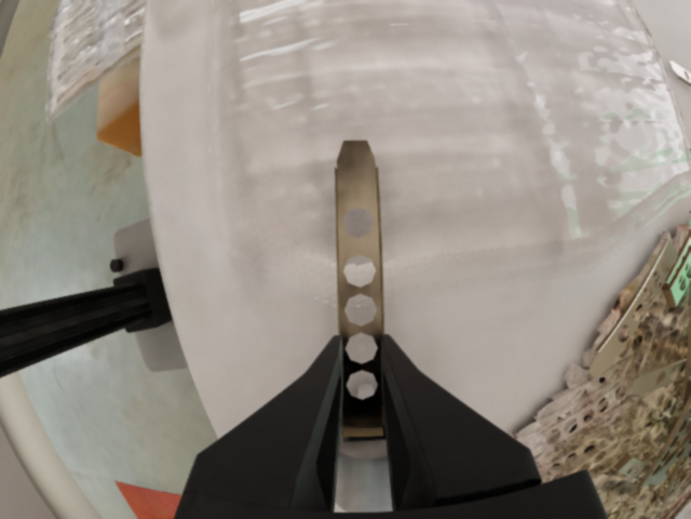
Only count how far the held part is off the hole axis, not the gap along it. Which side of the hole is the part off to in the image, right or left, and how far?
Left, 2.9 mm
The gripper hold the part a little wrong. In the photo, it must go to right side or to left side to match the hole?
Right side
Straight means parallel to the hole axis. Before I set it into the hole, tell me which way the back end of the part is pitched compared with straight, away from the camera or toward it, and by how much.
Away from the camera by 7°
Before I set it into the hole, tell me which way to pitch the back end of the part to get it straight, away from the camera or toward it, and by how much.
Toward the camera by 7°
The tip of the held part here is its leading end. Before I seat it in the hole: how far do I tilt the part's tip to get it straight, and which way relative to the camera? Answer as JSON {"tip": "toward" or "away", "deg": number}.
{"tip": "away", "deg": 7}
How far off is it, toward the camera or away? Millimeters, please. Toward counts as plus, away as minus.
+4.3 mm
